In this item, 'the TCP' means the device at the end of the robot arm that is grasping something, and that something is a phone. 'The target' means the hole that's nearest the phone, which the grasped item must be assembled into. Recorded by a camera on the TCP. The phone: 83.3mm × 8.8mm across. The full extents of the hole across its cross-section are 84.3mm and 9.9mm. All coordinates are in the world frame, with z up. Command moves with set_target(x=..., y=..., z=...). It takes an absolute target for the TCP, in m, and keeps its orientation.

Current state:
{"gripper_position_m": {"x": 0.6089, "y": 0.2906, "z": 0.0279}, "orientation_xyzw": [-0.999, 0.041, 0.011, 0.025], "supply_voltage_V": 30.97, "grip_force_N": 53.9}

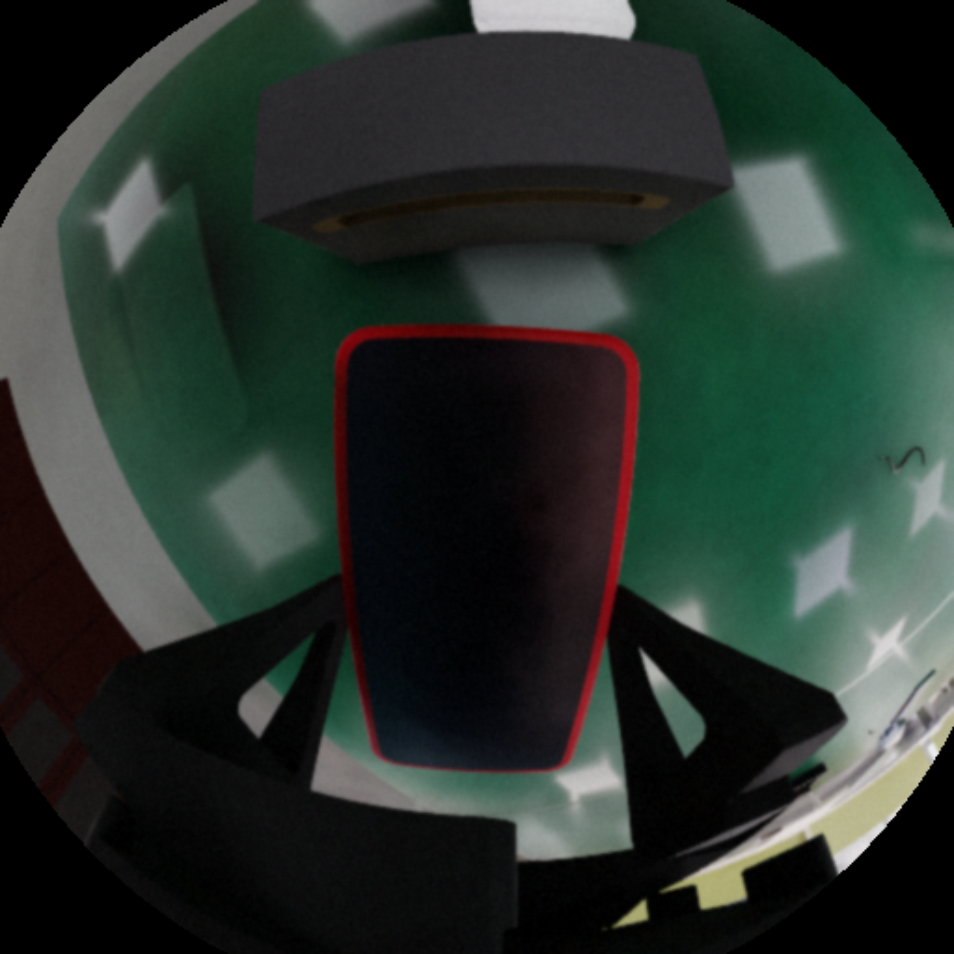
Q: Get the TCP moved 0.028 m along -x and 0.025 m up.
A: set_target(x=0.5809, y=0.2906, z=0.0529)
